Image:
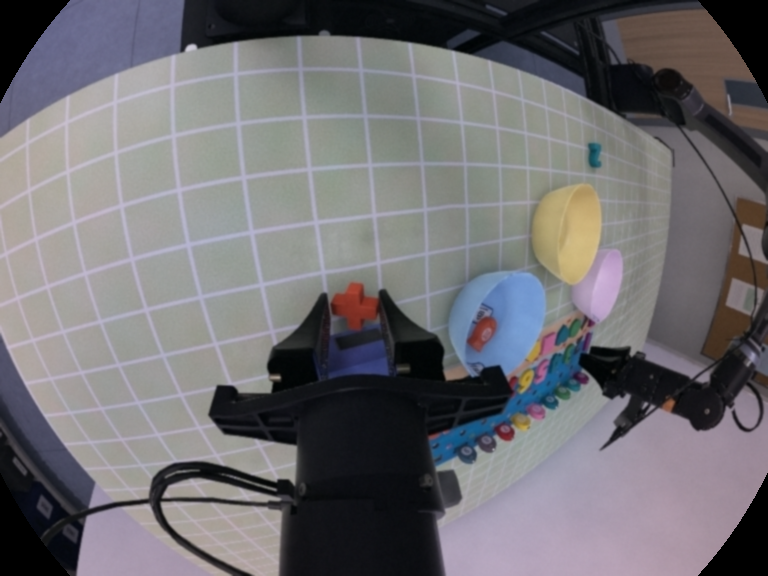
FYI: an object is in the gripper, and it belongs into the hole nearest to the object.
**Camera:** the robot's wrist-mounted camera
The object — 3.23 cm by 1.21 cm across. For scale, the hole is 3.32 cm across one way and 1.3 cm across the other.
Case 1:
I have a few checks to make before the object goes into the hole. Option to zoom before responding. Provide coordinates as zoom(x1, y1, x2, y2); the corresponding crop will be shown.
zoom(300, 240, 420, 360)
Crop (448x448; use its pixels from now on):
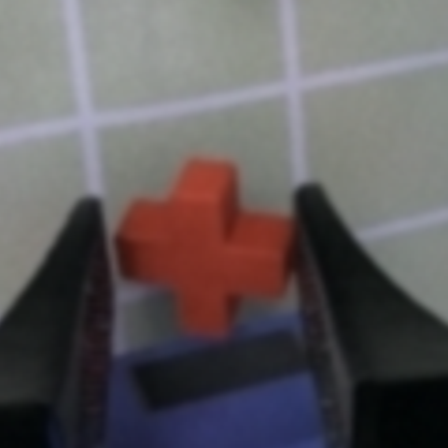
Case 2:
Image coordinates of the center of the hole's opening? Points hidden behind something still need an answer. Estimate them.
[222, 368]
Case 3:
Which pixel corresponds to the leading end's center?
[212, 316]
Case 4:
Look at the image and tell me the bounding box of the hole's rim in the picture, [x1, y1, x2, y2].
[130, 327, 314, 411]
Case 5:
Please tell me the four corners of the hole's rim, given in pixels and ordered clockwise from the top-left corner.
[130, 366], [288, 327], [314, 369], [151, 411]
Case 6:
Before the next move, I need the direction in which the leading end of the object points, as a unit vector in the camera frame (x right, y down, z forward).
[0.00, 0.82, 0.58]
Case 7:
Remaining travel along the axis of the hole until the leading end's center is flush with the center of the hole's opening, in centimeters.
0.74 cm
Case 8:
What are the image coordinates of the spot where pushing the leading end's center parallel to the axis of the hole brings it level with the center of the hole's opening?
[212, 344]
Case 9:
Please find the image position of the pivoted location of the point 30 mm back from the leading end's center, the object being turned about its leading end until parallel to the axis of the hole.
[214, 189]
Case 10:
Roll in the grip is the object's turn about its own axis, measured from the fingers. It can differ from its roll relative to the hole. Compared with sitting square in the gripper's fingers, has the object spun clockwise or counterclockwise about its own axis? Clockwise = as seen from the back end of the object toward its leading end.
Clockwise
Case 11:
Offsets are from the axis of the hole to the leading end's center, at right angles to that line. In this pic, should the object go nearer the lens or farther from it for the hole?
Nearer
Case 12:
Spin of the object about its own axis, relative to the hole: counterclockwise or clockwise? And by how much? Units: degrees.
Clockwise, 35.5 deg
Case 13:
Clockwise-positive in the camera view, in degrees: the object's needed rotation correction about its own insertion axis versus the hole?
-35.5°
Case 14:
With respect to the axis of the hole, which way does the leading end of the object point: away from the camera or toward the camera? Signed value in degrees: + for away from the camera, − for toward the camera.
1.0
